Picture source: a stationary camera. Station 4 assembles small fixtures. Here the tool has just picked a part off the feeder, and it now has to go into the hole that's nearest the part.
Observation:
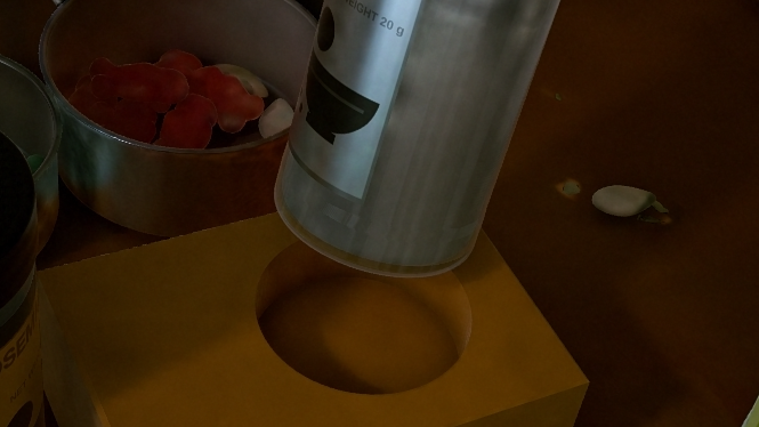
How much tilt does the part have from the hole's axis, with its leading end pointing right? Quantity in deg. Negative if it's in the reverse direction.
-6
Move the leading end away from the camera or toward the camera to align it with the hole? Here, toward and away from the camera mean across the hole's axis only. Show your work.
Leading end at (372, 222), hole at (364, 307)
Gap along the axis ≈ 6.0 mm
Pushed straight in, it lands at (368, 242)
Its miss has a component of 65.4 px away from the camera
Scale that way ≈ 3.49 px/mm
Offset = 65.4 / 3.49 = 18.7 mm
=> Toward
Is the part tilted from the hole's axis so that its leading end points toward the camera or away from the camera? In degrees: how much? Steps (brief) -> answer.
If it were straight, the part would be seen about 45° from end-on
It's seen about 60° from end-on
Its rear end leans 60 - 45 = 15° away from the camera, so its leading end points toward the camera
=> Toward, 15 degrees
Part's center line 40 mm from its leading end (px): (425, 53)
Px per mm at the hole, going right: 4.9
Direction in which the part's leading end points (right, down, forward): [-0.27, 0.82, 0.50]
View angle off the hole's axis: 42 degrees
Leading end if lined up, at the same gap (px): (367, 288)
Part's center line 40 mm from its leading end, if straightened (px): (398, 76)
